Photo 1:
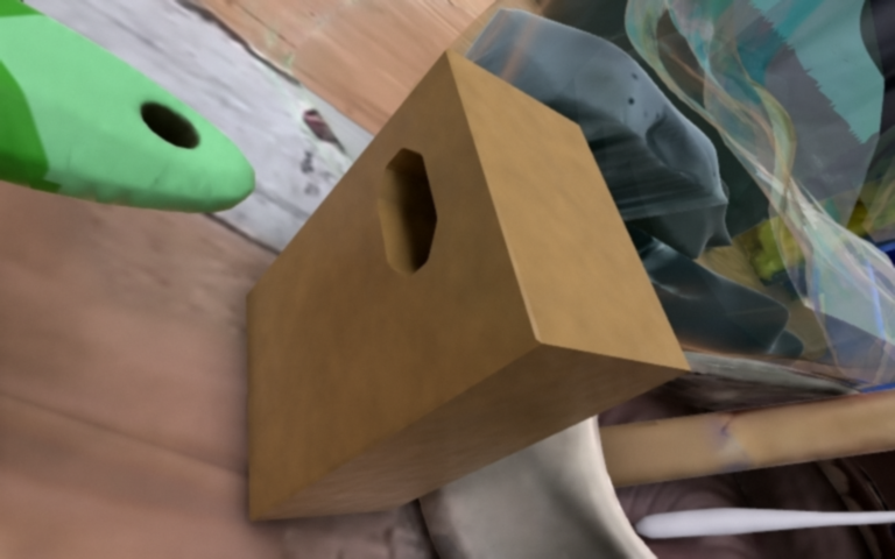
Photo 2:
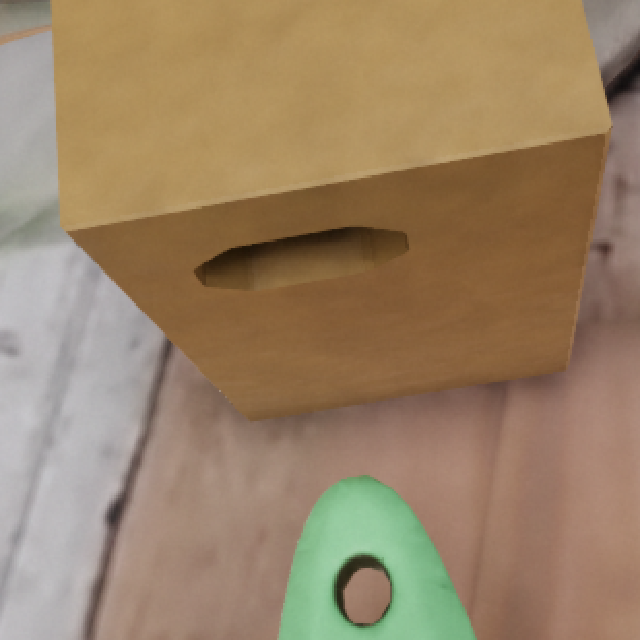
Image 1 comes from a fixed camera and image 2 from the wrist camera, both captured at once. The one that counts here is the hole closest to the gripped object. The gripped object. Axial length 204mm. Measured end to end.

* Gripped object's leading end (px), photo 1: (249, 186)
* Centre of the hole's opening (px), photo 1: (404, 209)
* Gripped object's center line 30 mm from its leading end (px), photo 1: (44, 100)
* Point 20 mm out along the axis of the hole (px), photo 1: (315, 180)
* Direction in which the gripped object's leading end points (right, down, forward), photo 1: [0.66, 0.26, 0.71]
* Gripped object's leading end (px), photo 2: (354, 480)
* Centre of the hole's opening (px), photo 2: (302, 260)
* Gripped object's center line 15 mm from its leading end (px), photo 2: (368, 593)
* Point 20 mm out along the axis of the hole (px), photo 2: (319, 398)
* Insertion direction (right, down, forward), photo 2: [-0.13, -0.93, 0.35]
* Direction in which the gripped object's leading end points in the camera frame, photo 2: [-0.11, -0.87, 0.49]
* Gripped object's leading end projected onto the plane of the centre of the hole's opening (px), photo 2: (325, 266)
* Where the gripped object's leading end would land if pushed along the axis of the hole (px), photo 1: (396, 230)
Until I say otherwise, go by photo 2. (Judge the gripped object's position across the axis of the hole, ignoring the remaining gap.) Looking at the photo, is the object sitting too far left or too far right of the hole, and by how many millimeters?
Too far right, 3.1 mm
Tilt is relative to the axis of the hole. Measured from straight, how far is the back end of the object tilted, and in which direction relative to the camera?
9°, toward the camera
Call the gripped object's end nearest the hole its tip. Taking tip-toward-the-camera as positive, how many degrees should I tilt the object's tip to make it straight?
9 degrees
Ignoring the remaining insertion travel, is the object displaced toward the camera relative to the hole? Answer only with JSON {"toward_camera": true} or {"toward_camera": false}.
{"toward_camera": false}
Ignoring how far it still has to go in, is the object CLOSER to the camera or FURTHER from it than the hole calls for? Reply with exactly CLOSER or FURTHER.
FURTHER
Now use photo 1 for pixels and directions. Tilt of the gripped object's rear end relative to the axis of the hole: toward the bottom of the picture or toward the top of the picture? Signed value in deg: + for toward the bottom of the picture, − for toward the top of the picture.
-6
